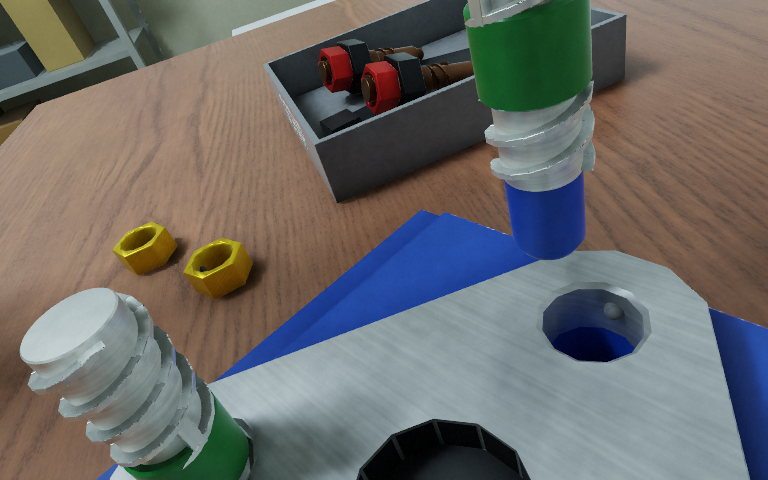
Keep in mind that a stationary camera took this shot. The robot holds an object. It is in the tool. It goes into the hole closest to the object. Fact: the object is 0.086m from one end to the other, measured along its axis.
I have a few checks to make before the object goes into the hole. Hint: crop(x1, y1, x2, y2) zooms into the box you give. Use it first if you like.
crop(298, 0, 768, 470)
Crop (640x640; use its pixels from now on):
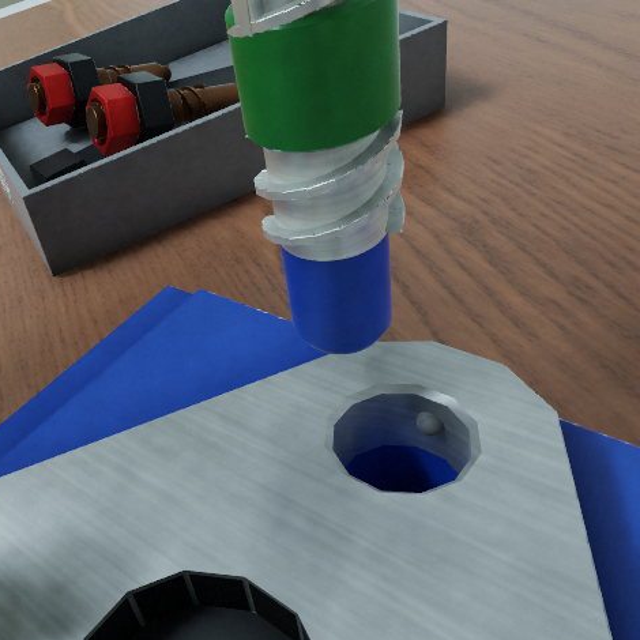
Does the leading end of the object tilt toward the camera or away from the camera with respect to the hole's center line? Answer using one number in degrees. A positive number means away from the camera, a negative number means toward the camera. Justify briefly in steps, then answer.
If it were straight, the object would be seen about 49° from end-on
It's seen about 48° from end-on
Its rear end leans 49 - 48 = 1° toward the camera, so its leading end points away from the camera
=> 1
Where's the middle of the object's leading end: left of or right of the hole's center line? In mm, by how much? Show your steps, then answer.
Leading end at [342, 328], hole at [399, 434]
Gap along the axis ≈ 12.8 mm
Pushed straight in, it lands at [347, 382]
Its miss has a component of 49.4 px left
Scale that way ≈ 6.22 px/mm
Offset = 49.4 / 6.22 = 7.9 mm
=> 7.9 mm left
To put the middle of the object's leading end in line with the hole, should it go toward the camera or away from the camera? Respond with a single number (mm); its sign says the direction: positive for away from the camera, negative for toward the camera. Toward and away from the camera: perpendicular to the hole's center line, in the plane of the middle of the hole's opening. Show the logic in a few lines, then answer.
Leading end at [342, 328], hole at [399, 434]
Gap along the axis ≈ 12.8 mm
Pushed straight in, it lands at [347, 382]
Its miss has a component of 52.4 px away from the camera
Scale that way ≈ 4.31 px/mm
Offset = 52.4 / 4.31 = 12.2 mm
=> -12.2
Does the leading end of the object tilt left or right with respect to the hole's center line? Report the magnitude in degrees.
1 degree right
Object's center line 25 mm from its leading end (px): [329, 202]
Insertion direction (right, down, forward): [0.26, 0.76, 0.60]
